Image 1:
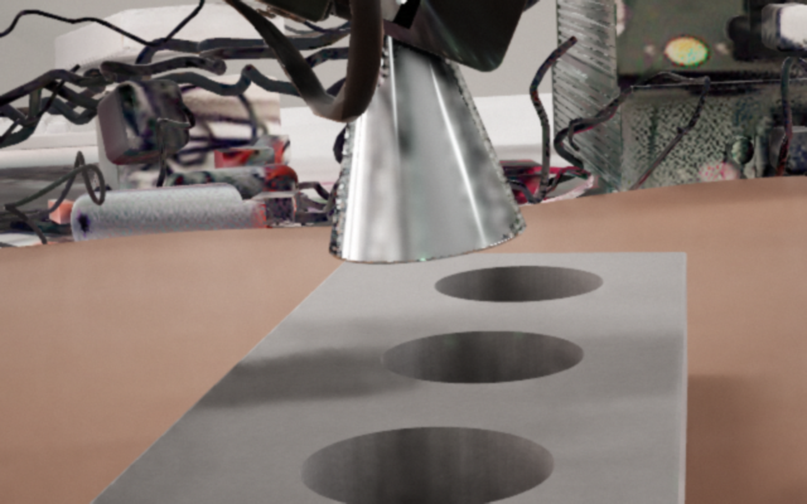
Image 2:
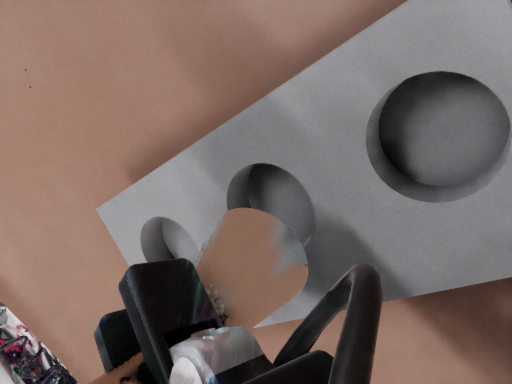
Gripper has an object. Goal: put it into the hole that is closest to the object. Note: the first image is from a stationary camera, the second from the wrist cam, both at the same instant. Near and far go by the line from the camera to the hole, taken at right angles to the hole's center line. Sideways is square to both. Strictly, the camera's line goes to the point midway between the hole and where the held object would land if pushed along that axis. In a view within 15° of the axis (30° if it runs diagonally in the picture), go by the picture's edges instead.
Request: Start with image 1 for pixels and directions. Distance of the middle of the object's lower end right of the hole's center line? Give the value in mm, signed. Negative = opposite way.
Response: -11.2
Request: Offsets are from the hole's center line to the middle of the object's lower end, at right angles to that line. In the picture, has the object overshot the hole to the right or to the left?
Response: It has overshot to the left.
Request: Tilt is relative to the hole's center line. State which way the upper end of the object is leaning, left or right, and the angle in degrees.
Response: Left, 5 degrees
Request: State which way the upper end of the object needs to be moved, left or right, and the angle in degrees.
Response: Right, 5 degrees
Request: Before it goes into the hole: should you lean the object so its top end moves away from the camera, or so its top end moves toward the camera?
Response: away
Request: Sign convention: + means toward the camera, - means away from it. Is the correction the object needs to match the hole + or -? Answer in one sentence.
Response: The correction is -.
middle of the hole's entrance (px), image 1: (482, 355)
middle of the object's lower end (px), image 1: (427, 238)
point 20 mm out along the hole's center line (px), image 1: (479, 268)
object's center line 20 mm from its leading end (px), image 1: (415, 149)
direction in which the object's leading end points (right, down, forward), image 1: [0.13, 0.97, 0.22]
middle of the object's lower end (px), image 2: (255, 257)
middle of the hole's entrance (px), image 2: (268, 211)
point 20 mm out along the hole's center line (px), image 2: (245, 229)
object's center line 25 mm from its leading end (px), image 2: (225, 295)
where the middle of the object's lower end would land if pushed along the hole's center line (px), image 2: (286, 228)
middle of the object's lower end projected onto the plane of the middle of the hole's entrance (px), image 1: (432, 360)
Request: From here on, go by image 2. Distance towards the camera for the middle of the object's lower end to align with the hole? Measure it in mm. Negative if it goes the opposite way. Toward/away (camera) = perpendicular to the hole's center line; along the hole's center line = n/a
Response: -1.3
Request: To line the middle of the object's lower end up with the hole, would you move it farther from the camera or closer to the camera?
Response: farther
